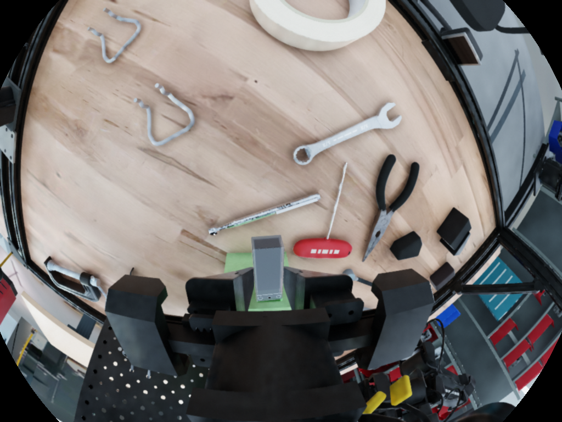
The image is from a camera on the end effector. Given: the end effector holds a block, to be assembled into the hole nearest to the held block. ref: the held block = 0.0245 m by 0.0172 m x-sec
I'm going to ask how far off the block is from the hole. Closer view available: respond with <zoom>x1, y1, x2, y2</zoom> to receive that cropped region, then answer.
<zoom>200, 230, 320, 350</zoom>
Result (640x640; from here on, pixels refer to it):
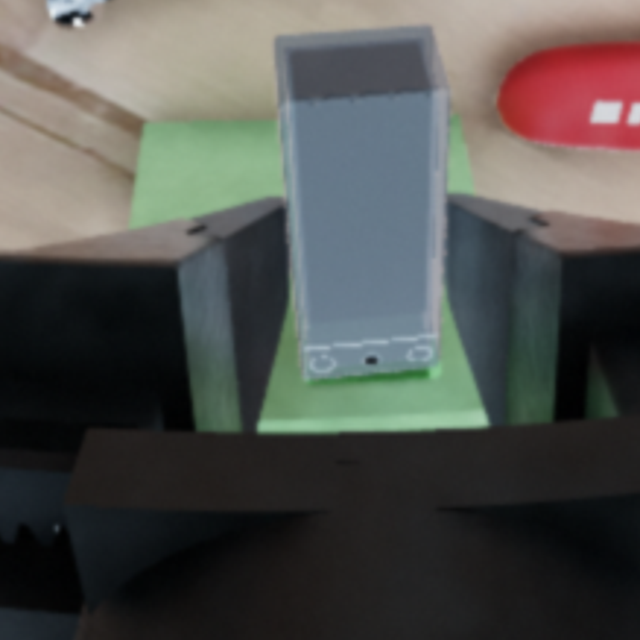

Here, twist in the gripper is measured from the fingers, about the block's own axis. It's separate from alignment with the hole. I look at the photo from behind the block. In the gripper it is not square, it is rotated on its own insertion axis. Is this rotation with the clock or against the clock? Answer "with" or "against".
against

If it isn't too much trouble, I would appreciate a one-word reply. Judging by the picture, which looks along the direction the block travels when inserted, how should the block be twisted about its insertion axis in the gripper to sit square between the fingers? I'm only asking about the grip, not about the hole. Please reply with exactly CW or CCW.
CW

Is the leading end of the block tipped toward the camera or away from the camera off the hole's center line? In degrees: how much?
0°

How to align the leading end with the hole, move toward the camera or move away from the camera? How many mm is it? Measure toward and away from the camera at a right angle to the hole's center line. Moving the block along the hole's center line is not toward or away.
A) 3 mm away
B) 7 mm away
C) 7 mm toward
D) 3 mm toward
B

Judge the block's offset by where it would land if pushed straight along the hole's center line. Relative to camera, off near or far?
Near

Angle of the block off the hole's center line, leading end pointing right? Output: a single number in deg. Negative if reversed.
1

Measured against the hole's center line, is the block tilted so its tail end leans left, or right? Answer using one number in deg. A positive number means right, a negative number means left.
-1

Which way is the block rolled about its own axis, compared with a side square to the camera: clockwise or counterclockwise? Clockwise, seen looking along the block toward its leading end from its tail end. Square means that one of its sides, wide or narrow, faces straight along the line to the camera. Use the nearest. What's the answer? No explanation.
counterclockwise
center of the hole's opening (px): (370, 343)
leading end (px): (365, 339)
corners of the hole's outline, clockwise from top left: (301, 309), (432, 304), (442, 377), (304, 384)
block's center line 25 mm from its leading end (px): (363, 246)
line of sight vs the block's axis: 39°
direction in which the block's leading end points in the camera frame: [-0.02, 0.88, 0.48]
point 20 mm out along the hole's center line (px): (369, 275)
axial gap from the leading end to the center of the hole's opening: 11 mm
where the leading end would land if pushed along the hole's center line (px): (366, 374)
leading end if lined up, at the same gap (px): (370, 309)
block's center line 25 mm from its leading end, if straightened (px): (365, 247)
